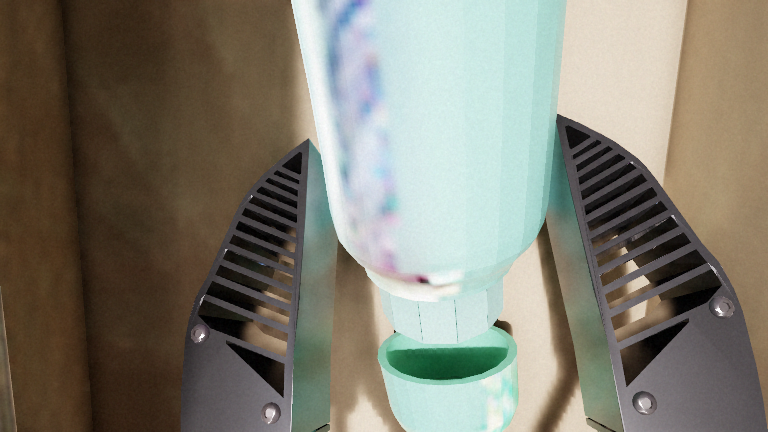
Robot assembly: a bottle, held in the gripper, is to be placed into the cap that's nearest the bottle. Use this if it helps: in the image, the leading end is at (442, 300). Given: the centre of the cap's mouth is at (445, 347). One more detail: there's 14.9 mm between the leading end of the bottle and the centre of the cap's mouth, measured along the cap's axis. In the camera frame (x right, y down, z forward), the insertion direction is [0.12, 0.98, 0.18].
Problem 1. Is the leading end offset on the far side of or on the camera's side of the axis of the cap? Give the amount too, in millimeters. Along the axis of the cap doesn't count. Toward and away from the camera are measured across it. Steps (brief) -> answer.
Leading end at (442, 300), cap at (445, 347)
Gap along the axis ≈ 14.9 mm
Pushed straight in, it lands at (447, 348)
Its miss has a component of 0.8 px towards the camera
Scale that way ≈ 1.59 px/mm
Offset = 0.8 / 1.59 = 0.5 mm
So: 0.5 mm to the camera's side
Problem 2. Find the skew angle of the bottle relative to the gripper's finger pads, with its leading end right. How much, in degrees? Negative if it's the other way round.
0
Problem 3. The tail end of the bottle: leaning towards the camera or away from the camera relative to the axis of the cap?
towards
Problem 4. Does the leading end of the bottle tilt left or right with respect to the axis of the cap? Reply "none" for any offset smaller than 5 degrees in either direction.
none
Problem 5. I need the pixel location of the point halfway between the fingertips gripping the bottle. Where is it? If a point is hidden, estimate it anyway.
(430, 134)
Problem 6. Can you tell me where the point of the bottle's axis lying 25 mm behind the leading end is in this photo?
(435, 226)
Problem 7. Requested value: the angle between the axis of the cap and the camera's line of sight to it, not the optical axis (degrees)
63
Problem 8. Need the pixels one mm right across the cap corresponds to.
3.4
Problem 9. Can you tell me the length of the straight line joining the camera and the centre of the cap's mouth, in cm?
14.4 cm
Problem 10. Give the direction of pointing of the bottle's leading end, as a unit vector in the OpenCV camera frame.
[0.13, 0.86, 0.50]
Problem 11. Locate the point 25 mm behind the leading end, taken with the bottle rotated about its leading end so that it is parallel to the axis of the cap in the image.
(433, 214)
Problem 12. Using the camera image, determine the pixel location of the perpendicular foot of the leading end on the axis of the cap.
(441, 299)
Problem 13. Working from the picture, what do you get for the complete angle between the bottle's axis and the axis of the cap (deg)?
20
